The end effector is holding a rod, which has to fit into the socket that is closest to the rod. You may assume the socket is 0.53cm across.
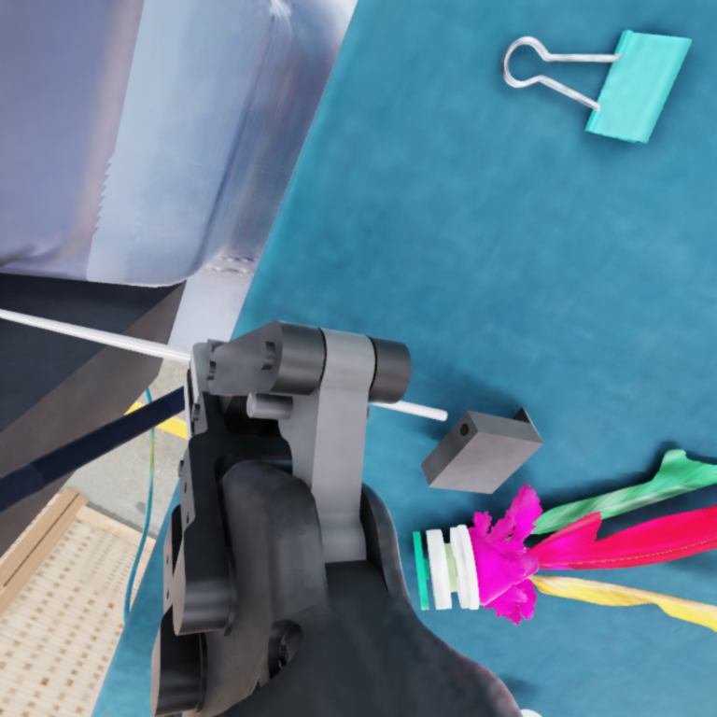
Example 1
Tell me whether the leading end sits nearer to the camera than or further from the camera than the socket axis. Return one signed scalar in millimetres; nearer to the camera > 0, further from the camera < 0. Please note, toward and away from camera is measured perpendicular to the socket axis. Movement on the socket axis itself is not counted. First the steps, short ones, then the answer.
Leading end at [445, 416], socket at [464, 429]
Gap along the axis ≈ 5.9 mm
Pushed straight in, it lands at [456, 418]
Its miss has a component of 10.1 px further from the camera
Scale that way ≈ 1.56 px/mm
Offset = 10.1 / 1.56 = 6.5 mm
Final answer: -6.5
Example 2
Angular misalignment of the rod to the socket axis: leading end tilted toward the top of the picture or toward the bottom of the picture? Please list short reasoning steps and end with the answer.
Leading end at [445, 416]
50 mm back along its center line: [335, 391]
If it were straight, that would be at [343, 396]
The difference has a component of 4.1 px toward the top of the picture
At about 2.56 px/mm, that's 4.1 / 2.56 = 1.6 mm
Its tail end leans asin(1.6 / 50) = 2° that way, so its leading end points toward the bottom of the picture
Final answer: down
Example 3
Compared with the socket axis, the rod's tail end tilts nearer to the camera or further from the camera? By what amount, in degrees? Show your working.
Leading end at [445, 416]
50 mm back along its center line: [335, 391]
If it were straight, that would be at [343, 396]
The difference has a component of 10.7 px further from the camera
At about 1.12 px/mm, that's 10.7 / 1.12 = 9.6 mm
Its tail end leans asin(9.6 / 50) = 11° that way, so its leading end points nearer to the camera
Final answer: 11° further
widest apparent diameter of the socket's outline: 12 px
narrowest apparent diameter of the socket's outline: 8 px
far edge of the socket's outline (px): [460, 428]
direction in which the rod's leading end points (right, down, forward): [0.93, 0.24, 0.28]
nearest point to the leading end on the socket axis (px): [453, 427]
